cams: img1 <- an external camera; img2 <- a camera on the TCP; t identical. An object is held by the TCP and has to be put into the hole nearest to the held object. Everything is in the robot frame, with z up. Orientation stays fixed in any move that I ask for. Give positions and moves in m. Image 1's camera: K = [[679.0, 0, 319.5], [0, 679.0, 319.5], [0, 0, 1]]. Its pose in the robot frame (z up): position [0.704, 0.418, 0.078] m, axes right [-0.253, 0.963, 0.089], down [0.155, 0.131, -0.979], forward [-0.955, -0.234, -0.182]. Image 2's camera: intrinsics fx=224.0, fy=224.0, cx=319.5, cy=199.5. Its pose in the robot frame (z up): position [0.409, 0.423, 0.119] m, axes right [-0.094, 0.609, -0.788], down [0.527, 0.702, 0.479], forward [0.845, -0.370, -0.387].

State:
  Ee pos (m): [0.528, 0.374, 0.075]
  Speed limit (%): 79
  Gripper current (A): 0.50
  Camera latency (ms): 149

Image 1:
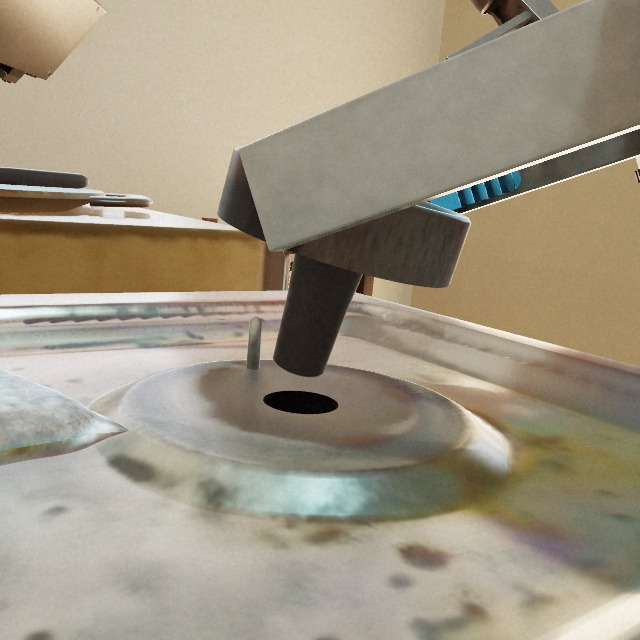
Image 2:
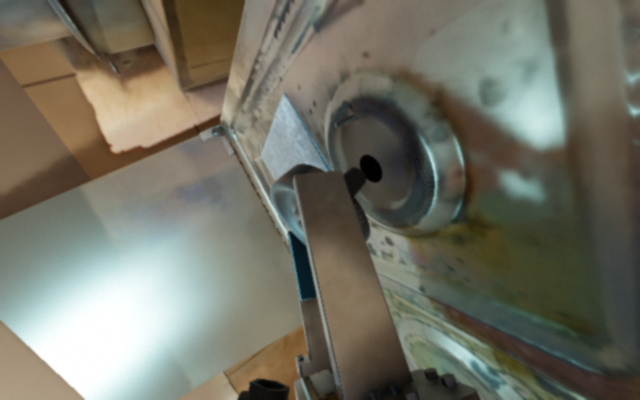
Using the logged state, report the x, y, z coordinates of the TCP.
[0.528, 0.374, 0.075]
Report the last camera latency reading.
149 ms
